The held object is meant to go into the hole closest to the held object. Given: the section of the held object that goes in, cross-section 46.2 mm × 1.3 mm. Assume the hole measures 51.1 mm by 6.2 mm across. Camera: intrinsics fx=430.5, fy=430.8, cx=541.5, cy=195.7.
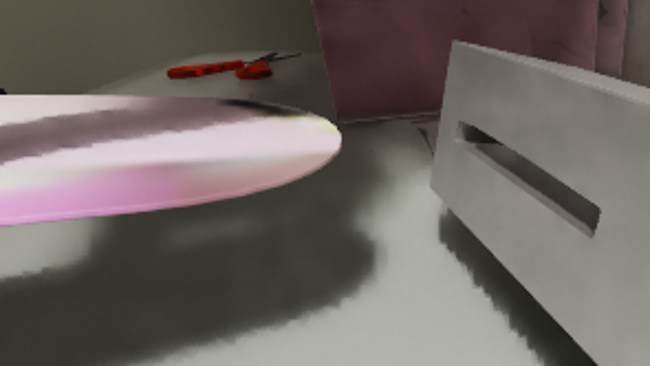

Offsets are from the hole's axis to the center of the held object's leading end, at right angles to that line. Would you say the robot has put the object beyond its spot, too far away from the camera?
Yes

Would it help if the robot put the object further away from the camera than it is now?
No

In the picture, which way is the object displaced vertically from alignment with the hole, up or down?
Up

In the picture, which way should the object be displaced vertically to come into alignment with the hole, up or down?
Down

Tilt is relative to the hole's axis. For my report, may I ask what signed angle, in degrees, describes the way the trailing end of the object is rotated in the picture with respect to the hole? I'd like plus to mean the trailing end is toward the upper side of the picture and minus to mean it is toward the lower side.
-7°
